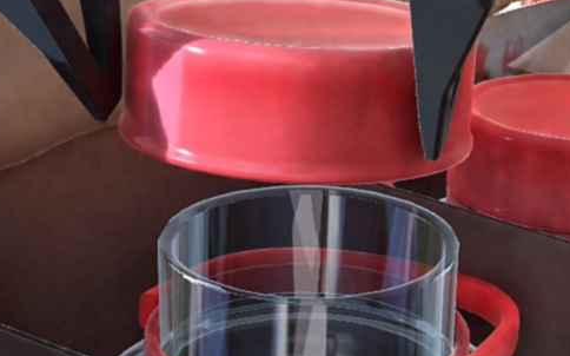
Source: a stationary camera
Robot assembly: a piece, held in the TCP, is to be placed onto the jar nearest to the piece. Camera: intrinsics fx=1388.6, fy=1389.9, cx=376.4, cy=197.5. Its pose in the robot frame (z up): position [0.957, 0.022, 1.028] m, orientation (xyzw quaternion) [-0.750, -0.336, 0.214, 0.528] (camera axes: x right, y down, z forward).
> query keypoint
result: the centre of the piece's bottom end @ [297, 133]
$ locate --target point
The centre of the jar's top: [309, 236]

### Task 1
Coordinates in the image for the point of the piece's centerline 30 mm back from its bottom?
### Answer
[302, 38]

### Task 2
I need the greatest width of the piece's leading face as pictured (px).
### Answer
355 px

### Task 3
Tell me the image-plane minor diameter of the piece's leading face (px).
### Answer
91 px

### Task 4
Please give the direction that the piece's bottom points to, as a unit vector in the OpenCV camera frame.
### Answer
[-0.07, 0.95, 0.30]

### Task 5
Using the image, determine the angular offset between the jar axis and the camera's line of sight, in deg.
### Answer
68°

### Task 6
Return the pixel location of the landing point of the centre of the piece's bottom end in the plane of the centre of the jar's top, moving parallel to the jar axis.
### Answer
[295, 247]

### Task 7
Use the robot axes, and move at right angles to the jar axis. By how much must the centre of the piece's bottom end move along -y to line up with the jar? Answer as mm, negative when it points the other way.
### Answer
-9.6

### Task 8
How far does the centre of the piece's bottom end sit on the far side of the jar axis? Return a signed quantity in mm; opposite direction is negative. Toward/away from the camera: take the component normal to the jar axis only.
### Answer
-9.4

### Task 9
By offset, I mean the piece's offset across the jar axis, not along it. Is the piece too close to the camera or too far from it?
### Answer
Too close

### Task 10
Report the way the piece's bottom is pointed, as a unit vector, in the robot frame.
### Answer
[0.02, -0.06, -1.00]

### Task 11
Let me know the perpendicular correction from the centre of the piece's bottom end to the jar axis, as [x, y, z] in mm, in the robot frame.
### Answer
[-4.2, 9.6, 0.0]

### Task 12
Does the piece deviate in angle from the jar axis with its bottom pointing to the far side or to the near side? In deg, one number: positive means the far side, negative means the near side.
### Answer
-3

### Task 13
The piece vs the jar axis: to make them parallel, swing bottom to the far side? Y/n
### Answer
yes

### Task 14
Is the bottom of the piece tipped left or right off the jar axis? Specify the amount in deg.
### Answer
left, 2°

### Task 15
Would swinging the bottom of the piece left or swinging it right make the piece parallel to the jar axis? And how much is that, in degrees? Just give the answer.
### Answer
right, 2°

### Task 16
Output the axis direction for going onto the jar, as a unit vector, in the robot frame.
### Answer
[0.00, 0.00, -1.00]
